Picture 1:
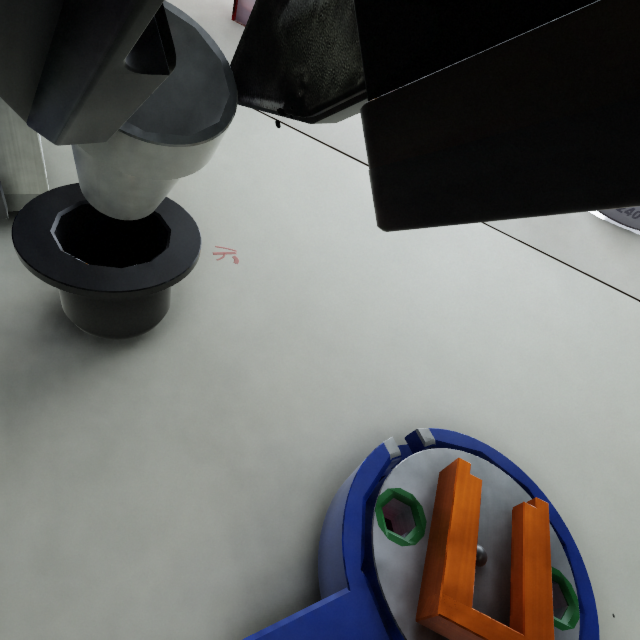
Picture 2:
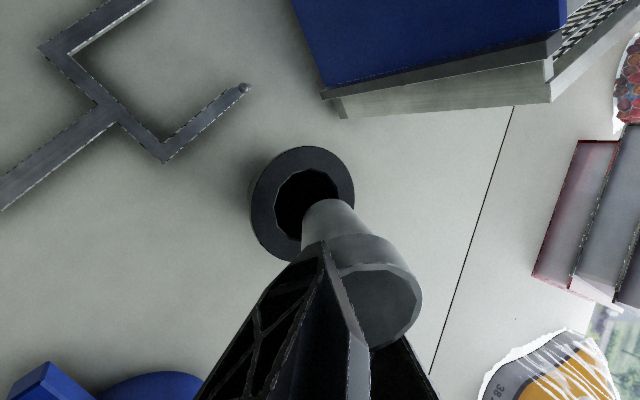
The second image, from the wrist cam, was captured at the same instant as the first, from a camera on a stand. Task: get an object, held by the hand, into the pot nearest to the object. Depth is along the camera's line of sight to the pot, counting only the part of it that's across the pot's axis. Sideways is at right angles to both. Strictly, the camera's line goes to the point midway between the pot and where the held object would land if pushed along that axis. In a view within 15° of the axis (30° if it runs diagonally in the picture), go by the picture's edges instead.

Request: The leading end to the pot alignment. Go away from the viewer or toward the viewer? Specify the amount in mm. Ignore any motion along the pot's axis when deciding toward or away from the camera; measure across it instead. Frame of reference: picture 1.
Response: Away, 1.4 mm
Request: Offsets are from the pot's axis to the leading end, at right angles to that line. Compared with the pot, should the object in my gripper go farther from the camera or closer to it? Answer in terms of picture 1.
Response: It should go farther from the camera.
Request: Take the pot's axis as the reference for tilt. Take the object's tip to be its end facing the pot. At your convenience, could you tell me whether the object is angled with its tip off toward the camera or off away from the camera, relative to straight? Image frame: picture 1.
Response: Away
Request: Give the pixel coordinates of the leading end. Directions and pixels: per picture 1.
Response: [121, 186]
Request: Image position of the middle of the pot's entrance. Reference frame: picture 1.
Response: [114, 230]
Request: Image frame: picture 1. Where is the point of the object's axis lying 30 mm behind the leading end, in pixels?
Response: [139, 113]
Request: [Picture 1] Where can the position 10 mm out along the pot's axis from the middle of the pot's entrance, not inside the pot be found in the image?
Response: [112, 201]
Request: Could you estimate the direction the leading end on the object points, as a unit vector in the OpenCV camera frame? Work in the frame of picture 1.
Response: [-0.51, 0.25, 0.82]
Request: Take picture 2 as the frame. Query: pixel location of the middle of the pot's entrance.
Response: [308, 205]
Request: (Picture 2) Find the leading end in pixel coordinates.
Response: [328, 221]
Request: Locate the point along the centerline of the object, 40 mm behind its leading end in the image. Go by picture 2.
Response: [356, 302]
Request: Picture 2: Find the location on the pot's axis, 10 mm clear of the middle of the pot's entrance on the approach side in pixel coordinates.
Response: [320, 210]
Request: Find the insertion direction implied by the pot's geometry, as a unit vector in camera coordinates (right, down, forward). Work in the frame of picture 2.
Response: [-0.52, -0.18, 0.83]
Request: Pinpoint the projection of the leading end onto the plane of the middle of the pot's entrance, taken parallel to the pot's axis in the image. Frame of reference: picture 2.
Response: [307, 212]
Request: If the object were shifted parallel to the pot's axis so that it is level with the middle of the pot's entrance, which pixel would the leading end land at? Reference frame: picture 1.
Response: [123, 233]
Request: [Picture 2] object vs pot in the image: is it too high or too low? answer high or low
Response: low
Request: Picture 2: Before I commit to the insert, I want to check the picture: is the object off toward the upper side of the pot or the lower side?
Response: It's off toward the lower side in the picture.
